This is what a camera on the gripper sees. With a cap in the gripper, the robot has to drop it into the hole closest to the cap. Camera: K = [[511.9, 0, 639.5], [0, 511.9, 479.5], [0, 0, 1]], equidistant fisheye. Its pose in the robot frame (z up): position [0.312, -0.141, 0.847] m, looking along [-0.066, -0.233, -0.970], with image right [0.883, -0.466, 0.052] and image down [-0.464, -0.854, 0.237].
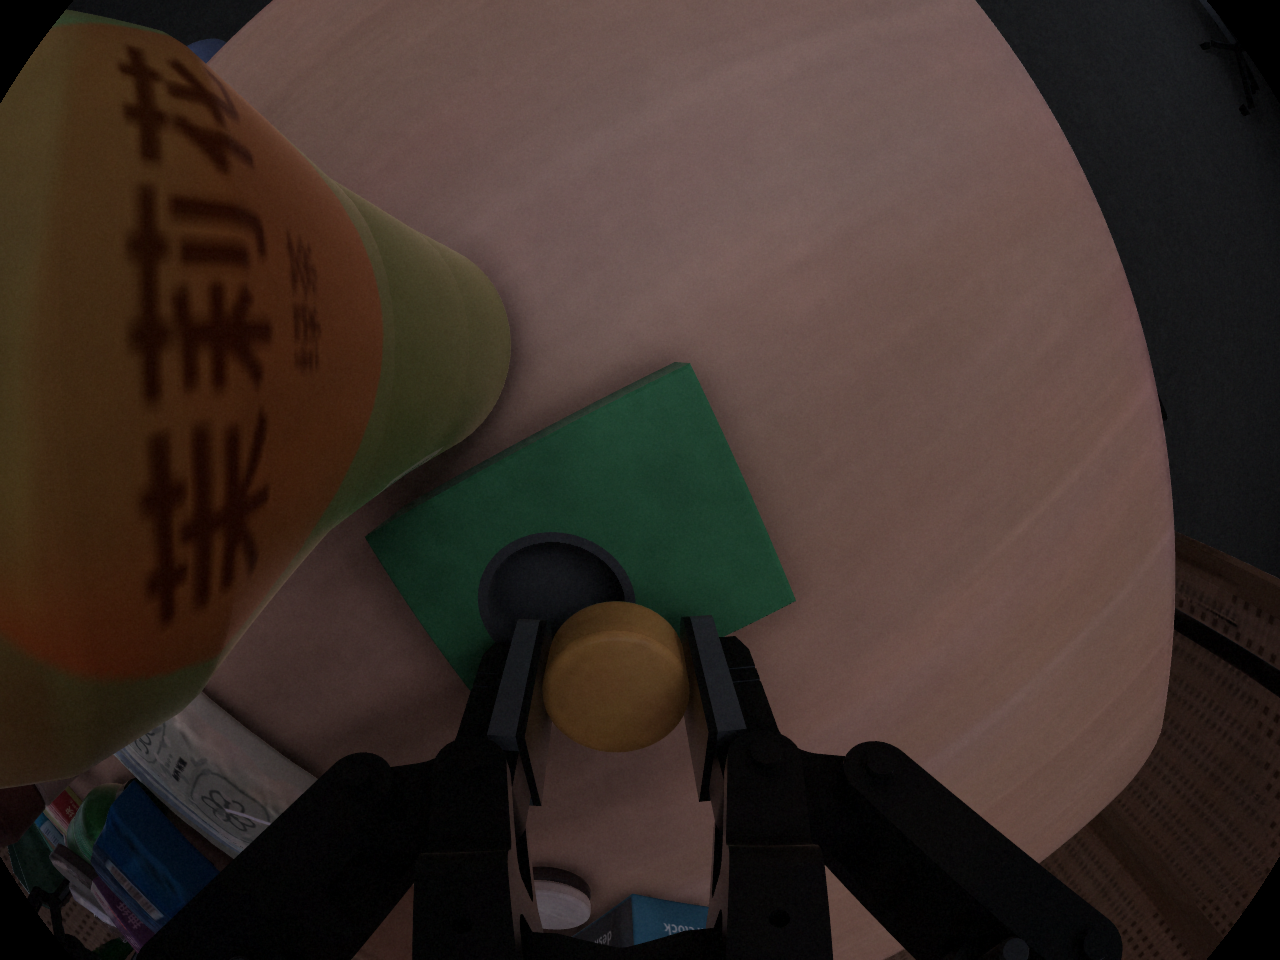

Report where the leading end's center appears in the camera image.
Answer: (616, 660)
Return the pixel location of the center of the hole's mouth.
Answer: (555, 607)
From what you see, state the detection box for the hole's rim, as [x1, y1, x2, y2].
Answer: [487, 542, 625, 664]
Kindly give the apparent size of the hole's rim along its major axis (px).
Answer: 139
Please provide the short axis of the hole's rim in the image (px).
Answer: 121
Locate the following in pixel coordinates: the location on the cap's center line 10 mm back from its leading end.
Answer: (616, 682)
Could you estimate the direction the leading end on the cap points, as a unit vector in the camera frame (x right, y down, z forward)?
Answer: [-0.04, -0.16, 0.99]
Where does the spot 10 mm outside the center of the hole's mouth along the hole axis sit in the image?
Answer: (551, 626)
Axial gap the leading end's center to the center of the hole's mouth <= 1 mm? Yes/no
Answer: No
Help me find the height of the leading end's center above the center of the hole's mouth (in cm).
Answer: 1.63
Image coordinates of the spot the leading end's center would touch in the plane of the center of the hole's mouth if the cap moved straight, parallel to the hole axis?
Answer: (615, 625)
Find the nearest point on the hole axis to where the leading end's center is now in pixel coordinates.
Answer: (548, 640)
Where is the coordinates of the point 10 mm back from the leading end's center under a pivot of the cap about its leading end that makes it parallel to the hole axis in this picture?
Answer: (617, 685)
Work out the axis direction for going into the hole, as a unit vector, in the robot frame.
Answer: [0.00, 0.00, -1.00]
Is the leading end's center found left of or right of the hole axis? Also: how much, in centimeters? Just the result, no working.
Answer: 1.58 cm right
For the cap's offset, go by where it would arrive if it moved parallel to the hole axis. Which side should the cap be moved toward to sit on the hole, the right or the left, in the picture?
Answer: left
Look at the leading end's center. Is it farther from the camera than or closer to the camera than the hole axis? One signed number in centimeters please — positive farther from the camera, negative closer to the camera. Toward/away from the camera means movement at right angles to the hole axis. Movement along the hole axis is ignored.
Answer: 0.37
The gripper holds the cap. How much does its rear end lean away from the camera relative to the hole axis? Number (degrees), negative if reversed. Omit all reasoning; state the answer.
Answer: -5
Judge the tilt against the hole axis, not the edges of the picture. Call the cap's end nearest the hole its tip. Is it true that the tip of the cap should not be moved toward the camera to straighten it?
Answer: No
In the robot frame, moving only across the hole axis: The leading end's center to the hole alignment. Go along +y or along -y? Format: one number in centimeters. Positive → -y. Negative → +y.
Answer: -1.20
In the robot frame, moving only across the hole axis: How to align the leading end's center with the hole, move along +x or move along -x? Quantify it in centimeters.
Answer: 1.09 cm -x
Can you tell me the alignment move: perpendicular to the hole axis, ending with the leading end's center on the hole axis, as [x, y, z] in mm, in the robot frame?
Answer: [-10.9, 12.0, 0.0]
